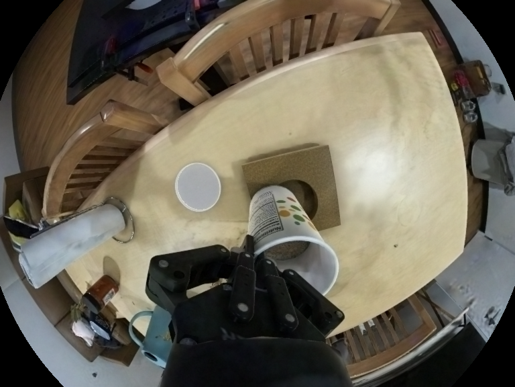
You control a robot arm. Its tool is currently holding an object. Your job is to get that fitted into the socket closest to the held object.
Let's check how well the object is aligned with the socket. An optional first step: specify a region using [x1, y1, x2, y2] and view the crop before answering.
[180, 120, 350, 290]
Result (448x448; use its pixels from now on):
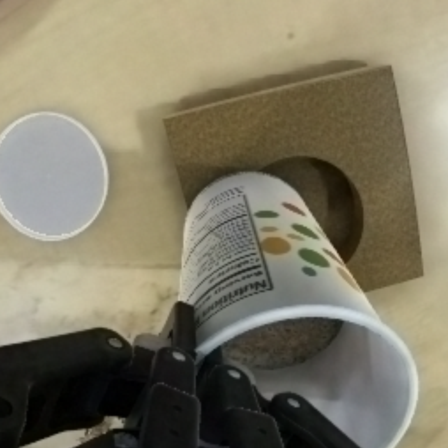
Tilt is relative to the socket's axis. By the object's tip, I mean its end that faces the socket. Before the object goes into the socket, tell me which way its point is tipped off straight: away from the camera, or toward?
Toward
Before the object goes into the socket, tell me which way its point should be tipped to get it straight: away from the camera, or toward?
Away
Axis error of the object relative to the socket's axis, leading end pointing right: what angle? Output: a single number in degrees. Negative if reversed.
-2
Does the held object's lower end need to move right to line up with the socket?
yes
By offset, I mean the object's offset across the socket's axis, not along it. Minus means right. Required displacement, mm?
-34.2 mm
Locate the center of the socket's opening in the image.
(299, 223)
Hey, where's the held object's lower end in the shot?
(248, 235)
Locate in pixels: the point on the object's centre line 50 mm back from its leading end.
(256, 268)
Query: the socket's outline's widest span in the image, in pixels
133 px
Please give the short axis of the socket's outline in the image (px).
127 px
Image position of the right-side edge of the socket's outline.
(364, 205)
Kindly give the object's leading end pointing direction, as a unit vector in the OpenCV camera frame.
[-0.01, -0.28, 0.96]
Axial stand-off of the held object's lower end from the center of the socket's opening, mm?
Hard to tell from this far: probably 0 to 25 mm. A closer look would settle it.
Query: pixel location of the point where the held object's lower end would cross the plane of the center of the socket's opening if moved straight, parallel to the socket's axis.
(247, 231)
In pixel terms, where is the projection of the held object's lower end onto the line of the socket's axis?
(301, 227)
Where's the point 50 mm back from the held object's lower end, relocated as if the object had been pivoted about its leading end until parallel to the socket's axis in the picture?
(251, 265)
